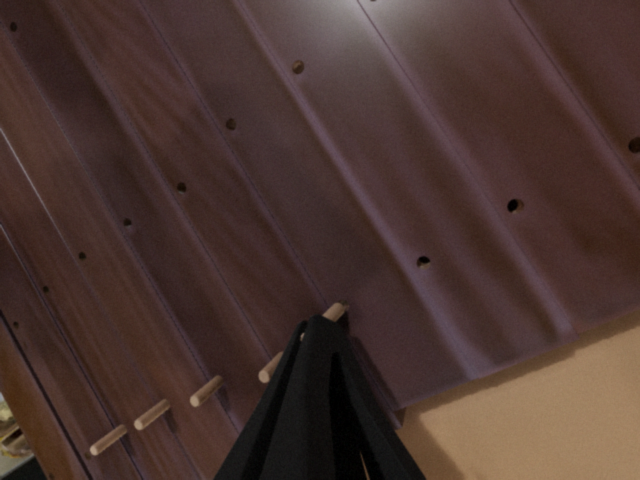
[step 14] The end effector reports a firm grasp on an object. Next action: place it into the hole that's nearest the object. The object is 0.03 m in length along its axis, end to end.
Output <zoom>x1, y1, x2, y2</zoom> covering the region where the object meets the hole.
<zoom>290, 280, 390, 380</zoom>
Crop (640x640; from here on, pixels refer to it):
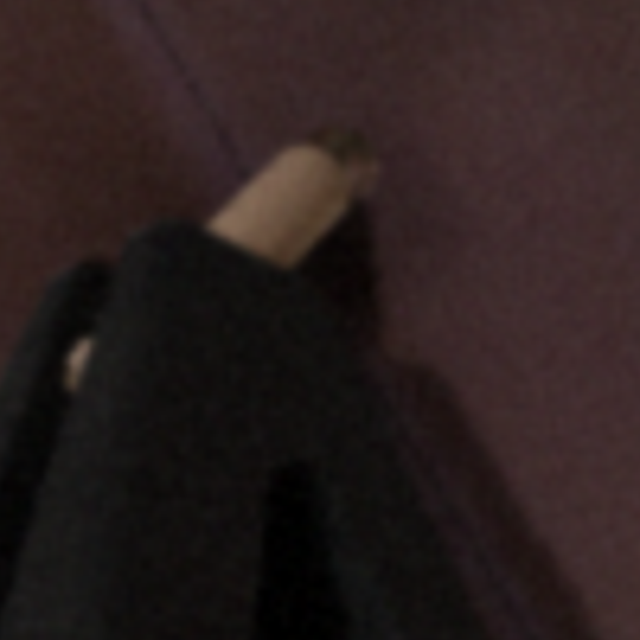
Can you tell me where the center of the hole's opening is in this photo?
x=339, y=163
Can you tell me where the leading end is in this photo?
x=315, y=180
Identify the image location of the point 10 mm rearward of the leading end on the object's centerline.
x=253, y=242
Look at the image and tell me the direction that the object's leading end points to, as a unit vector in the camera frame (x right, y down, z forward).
[0.44, -0.23, 0.87]
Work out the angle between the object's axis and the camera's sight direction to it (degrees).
34
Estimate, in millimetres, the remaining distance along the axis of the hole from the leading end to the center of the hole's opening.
1 mm
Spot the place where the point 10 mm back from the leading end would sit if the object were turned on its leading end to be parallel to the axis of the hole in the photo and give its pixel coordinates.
x=271, y=229
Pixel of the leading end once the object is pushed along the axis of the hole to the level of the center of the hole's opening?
x=321, y=173
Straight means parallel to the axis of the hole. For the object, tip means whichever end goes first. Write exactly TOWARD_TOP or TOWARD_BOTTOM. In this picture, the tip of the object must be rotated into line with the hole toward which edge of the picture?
TOWARD_BOTTOM
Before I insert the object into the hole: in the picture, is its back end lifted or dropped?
Dropped
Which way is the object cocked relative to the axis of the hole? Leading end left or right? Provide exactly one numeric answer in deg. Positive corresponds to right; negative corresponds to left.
7
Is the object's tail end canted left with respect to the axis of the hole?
Yes
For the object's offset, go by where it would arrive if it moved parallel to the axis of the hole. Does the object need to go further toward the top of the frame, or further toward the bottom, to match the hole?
Further toward the top
